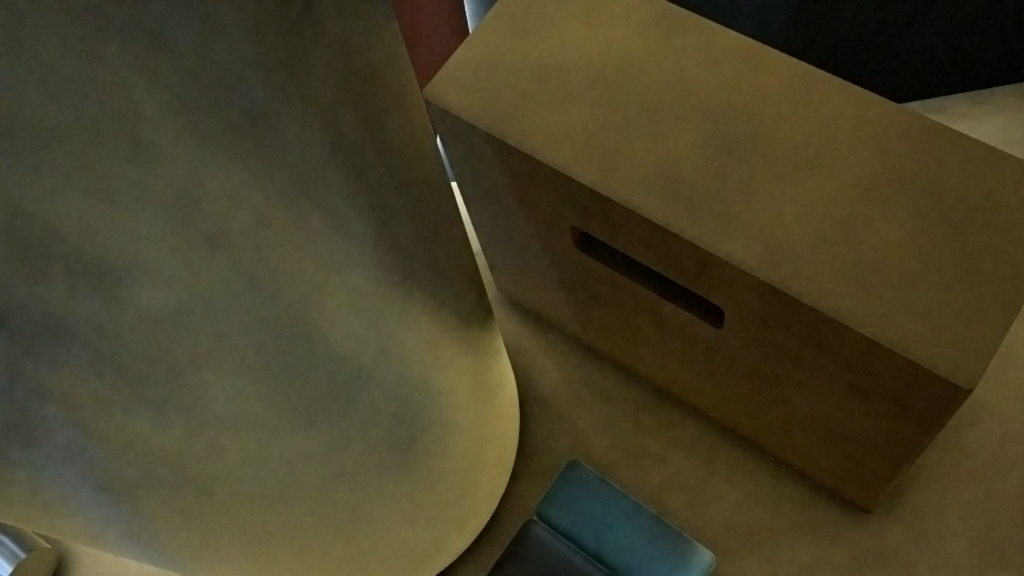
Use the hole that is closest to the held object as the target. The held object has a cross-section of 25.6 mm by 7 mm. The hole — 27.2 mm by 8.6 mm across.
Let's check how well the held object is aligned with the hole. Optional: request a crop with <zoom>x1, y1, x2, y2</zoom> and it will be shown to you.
<zoom>454, 6, 1024, 576</zoom>
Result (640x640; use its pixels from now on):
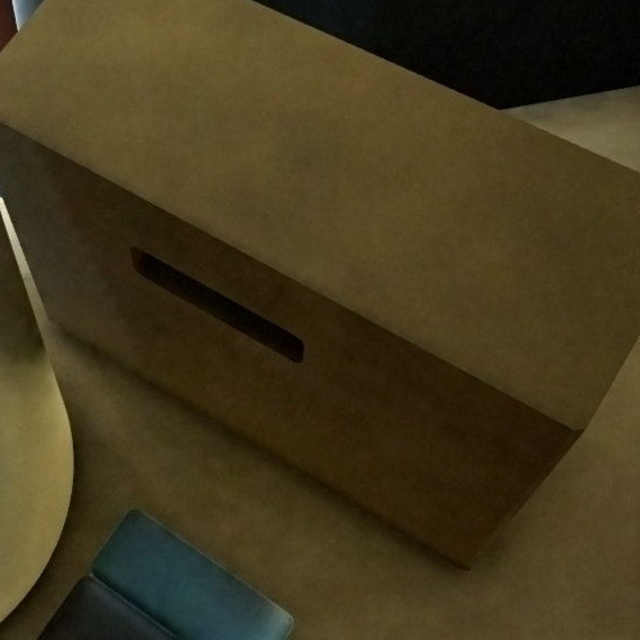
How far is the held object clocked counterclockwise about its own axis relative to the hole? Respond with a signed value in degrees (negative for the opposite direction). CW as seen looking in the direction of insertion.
-5.7
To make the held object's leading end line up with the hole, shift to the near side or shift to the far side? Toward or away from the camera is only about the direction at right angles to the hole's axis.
near side
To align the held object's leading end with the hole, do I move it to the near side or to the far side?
near side
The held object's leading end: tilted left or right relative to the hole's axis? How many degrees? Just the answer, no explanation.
right, 0.7 deg
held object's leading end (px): [212, 562]
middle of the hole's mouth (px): [214, 304]
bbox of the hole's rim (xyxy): [128, 242, 304, 366]
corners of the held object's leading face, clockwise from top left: [131, 501], [299, 618], [293, 624], [132, 511]
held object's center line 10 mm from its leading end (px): [169, 626]
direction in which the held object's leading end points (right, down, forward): [0.59, -0.77, 0.25]
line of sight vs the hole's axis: 69.8 deg
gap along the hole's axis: 27.8 mm
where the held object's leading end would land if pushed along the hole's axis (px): [322, 395]
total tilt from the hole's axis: 0.9 deg
